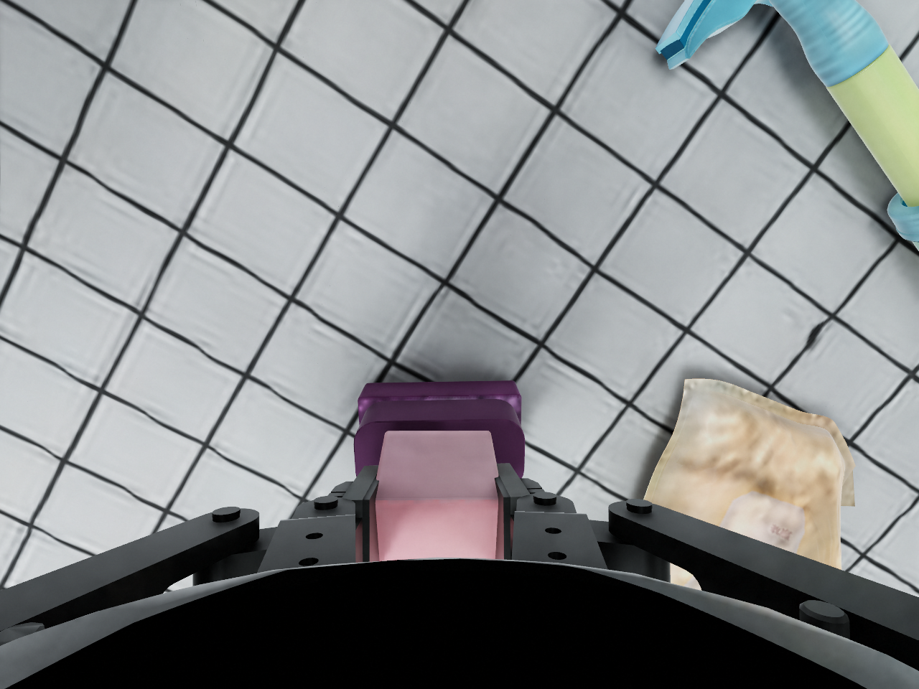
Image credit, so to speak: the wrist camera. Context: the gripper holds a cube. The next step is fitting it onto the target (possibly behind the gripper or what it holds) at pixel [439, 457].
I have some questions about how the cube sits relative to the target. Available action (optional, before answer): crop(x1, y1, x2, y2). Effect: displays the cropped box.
crop(200, 260, 560, 620)
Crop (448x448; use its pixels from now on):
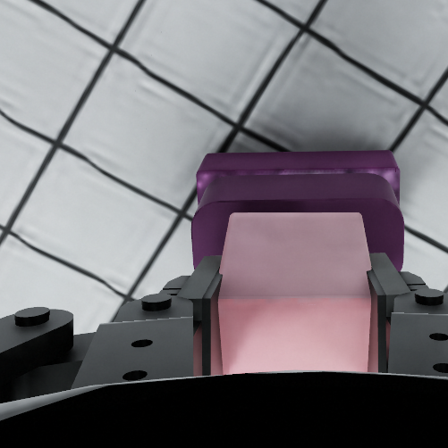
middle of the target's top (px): [298, 246]
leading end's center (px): [295, 263]
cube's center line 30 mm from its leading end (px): [295, 351]
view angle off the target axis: 27.3 deg
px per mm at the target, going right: 3.6
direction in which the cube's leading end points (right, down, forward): [-0.04, -0.37, 0.93]
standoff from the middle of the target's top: 13 mm
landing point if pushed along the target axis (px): [296, 240]
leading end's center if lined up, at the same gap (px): [297, 269]
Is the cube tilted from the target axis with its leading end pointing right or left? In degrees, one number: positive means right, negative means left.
-1.1
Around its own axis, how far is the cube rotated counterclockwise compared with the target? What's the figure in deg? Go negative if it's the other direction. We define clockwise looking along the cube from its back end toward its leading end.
-1.5
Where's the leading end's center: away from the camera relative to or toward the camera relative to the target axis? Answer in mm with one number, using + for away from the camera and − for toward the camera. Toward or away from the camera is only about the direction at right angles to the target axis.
-2
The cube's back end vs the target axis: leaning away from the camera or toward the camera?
away
